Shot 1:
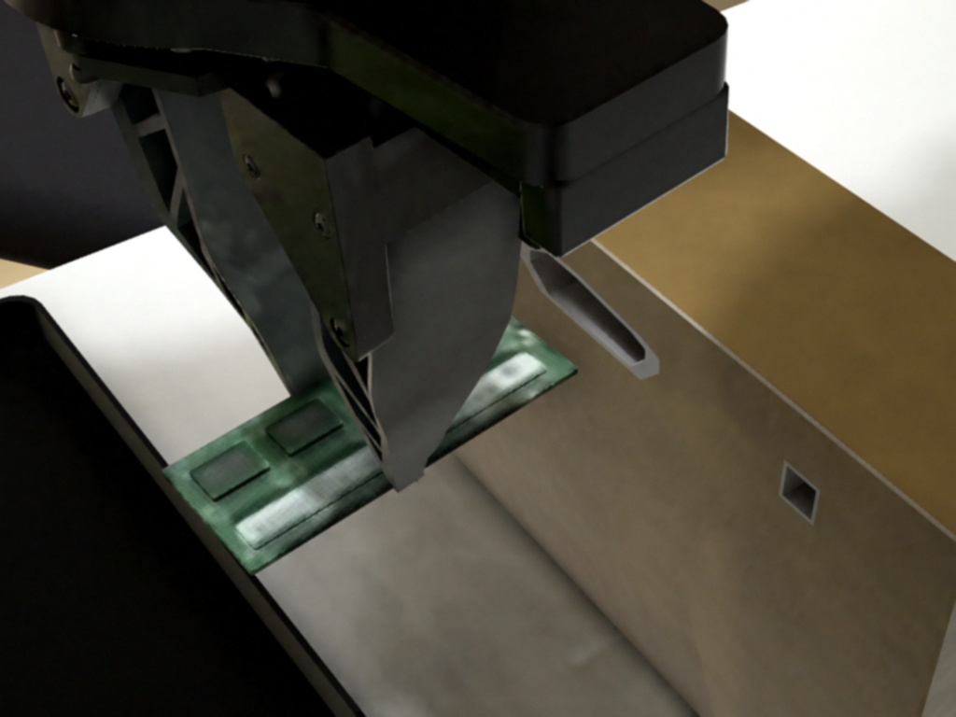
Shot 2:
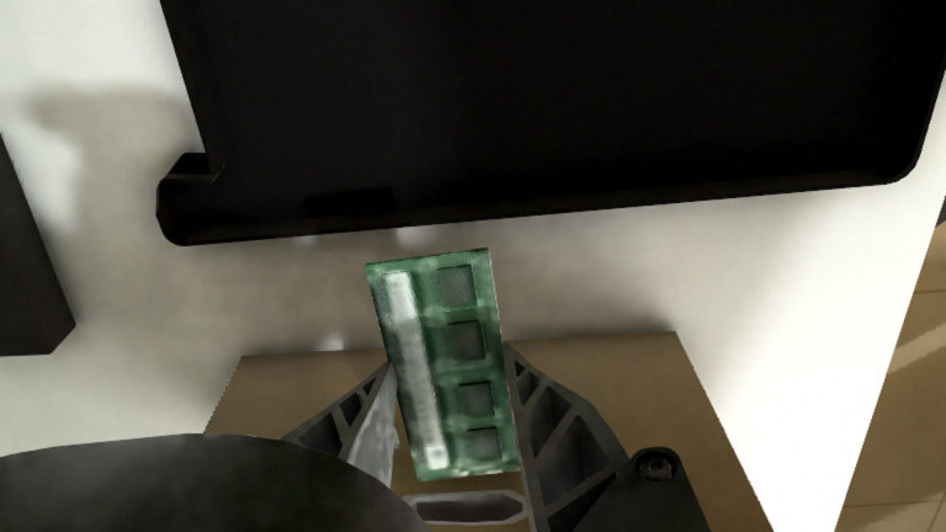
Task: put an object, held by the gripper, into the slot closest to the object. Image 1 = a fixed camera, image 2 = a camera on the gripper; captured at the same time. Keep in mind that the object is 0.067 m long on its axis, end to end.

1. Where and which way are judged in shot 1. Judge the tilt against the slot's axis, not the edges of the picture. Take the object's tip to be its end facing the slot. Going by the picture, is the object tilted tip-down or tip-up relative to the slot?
tip-up
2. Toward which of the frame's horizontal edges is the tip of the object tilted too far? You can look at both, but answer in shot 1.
Toward the top edge
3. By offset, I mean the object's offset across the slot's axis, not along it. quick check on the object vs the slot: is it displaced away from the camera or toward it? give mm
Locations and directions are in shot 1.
away from the camera, 3.6 mm
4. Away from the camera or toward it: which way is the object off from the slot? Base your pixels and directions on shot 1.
away
